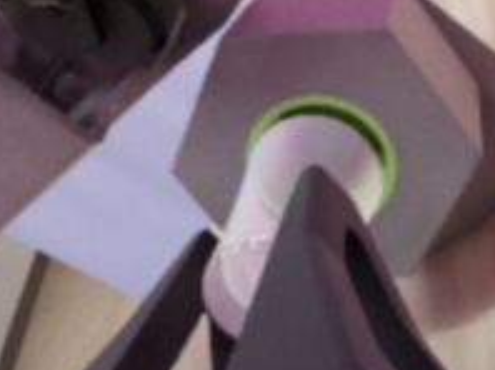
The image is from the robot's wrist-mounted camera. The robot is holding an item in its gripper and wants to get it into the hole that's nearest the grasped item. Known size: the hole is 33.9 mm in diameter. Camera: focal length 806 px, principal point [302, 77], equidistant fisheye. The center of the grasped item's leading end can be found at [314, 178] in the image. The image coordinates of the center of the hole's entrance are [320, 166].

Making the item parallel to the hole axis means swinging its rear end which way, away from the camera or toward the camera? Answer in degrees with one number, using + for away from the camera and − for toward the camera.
3
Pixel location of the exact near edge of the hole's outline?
[339, 108]
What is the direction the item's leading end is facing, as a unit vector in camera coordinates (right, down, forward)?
[0.19, -0.31, 0.93]
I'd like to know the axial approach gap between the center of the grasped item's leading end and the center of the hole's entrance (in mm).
7.5 mm
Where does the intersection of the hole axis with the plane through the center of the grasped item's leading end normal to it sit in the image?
[315, 180]
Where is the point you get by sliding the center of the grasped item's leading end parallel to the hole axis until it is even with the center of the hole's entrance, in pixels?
[319, 164]
